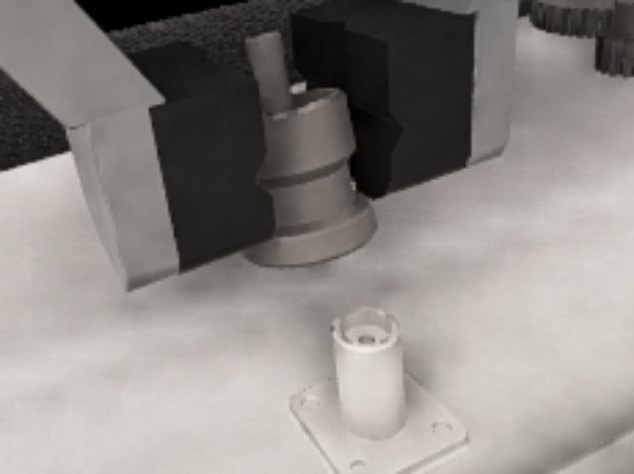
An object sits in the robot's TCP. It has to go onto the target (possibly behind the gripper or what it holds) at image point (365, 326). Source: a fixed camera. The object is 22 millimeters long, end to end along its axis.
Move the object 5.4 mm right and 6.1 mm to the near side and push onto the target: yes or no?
No. That move goes the wrong way. Swing the object's back end 6° right and 11° to the near side, pivoting on its bottom. Shift the object 5.4 mm right and 6.1 mm to the far side. Then push it straight on.
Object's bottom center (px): [308, 240]
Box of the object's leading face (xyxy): [241, 215, 378, 270]
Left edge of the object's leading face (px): [241, 252]
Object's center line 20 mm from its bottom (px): [266, 56]
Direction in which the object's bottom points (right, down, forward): [0.24, 0.95, 0.20]
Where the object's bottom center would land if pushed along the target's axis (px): [323, 363]
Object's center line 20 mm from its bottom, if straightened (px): [285, 60]
